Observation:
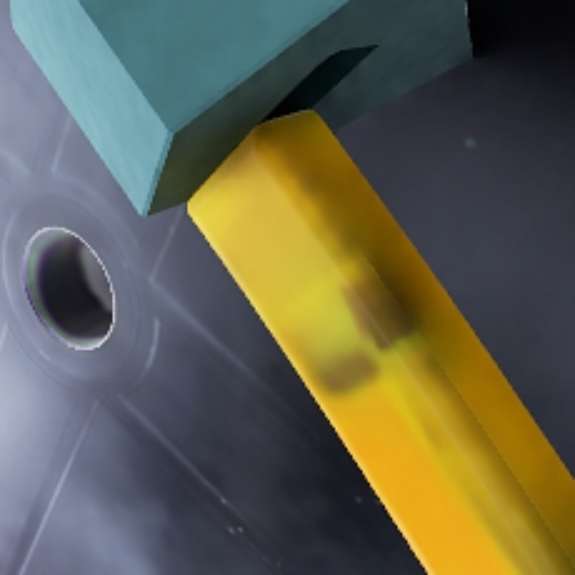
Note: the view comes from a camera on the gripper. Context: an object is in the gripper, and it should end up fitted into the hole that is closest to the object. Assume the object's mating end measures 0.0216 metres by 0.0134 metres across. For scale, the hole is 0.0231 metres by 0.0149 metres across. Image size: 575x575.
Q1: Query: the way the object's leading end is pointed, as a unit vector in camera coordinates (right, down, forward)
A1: [-0.54, -0.84, 0.09]

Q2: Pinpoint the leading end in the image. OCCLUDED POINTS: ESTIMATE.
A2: (241, 153)

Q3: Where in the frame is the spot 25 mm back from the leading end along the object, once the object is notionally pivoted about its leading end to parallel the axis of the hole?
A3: (344, 298)

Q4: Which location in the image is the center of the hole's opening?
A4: (300, 101)

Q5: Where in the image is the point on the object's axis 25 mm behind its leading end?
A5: (338, 302)

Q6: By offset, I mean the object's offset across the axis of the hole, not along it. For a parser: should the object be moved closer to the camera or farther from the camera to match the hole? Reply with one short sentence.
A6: It should be moved farther from the camera.

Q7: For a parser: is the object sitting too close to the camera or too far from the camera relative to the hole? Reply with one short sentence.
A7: It is too close to the camera.

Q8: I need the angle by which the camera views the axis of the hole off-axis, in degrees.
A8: 77

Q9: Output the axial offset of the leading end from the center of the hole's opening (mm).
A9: 2

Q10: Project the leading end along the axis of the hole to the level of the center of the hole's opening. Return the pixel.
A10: (235, 143)

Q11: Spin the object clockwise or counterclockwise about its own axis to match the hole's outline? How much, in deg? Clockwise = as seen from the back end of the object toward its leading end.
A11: 5° clockwise

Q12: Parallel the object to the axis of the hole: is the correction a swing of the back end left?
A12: no

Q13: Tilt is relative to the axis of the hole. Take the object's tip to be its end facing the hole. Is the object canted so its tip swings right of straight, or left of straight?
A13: Right
